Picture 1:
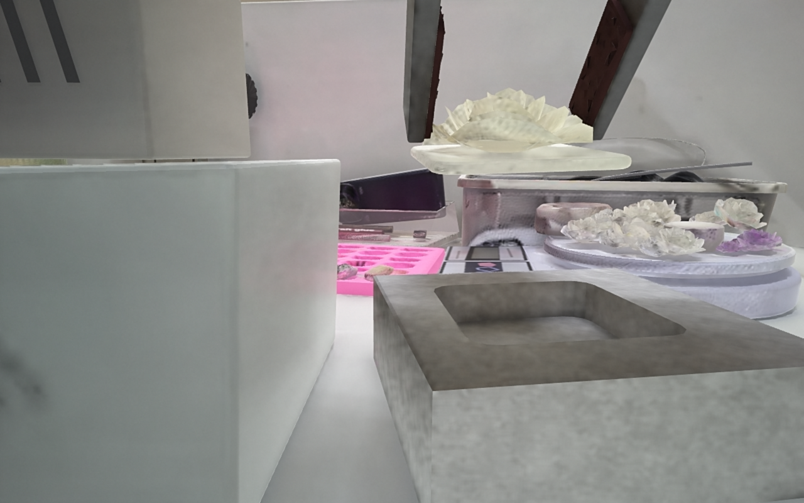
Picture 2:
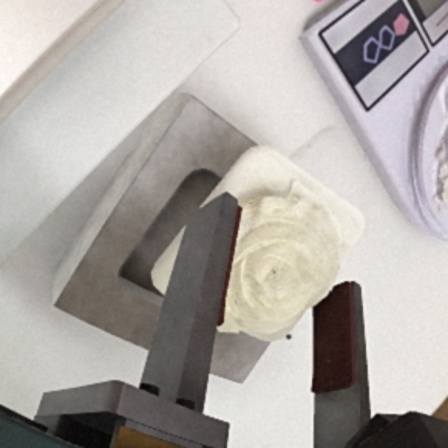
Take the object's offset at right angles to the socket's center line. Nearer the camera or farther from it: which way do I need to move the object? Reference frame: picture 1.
Nearer the camera.

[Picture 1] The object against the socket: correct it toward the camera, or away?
toward the camera

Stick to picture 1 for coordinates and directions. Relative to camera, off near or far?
Far

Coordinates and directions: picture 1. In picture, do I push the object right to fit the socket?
Yes

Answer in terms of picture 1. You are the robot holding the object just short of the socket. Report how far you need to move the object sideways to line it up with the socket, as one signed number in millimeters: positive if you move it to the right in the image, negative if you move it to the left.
+13.8 mm

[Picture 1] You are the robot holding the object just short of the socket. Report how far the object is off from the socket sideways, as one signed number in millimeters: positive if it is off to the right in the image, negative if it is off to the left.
-13.8 mm

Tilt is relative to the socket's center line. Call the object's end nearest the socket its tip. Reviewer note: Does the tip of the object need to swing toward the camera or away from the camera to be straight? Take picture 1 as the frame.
The tip needs to swing 5° toward the camera.

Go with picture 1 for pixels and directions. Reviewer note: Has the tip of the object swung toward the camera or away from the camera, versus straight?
The tip has swung 5° away from the camera.

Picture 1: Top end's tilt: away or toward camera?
toward
